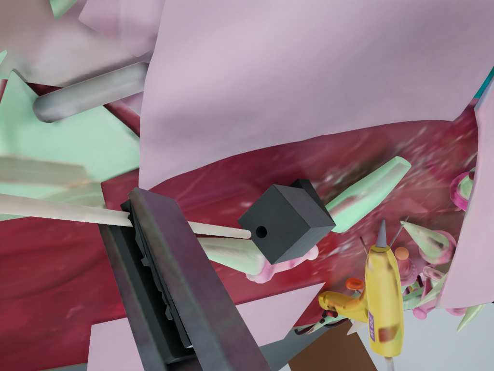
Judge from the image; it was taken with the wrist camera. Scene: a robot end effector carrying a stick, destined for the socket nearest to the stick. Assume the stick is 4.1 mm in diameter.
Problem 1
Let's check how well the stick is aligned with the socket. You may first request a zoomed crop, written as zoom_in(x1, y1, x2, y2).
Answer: zoom_in(190, 190, 290, 290)
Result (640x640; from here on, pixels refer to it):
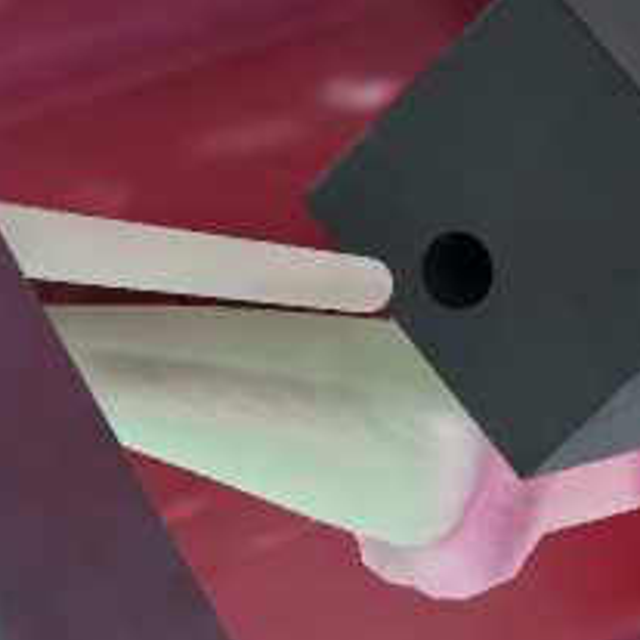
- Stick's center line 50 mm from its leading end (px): (38, 243)
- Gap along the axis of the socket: 20 mm
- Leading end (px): (369, 285)

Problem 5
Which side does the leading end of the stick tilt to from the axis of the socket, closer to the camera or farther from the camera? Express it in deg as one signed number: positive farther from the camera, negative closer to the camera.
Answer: 3

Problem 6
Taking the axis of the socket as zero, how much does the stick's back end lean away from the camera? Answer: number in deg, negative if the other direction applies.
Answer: -3
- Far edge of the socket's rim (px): (421, 273)

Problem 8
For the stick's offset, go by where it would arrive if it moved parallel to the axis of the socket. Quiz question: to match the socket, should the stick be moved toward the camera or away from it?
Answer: Away from it

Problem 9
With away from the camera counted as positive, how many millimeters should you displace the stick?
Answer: 2 mm
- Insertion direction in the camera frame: [0.45, 0.06, 0.89]

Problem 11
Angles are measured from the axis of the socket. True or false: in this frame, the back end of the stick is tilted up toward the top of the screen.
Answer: True
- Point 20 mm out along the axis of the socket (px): (348, 280)
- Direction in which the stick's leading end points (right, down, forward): [0.41, 0.16, 0.90]
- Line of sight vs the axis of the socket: 25°
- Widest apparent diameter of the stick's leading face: 54 px
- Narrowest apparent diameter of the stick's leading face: 48 px
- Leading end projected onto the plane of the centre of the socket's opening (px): (477, 275)

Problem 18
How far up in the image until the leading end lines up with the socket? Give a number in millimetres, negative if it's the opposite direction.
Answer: 1
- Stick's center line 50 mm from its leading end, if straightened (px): (1, 321)
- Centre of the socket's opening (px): (456, 270)
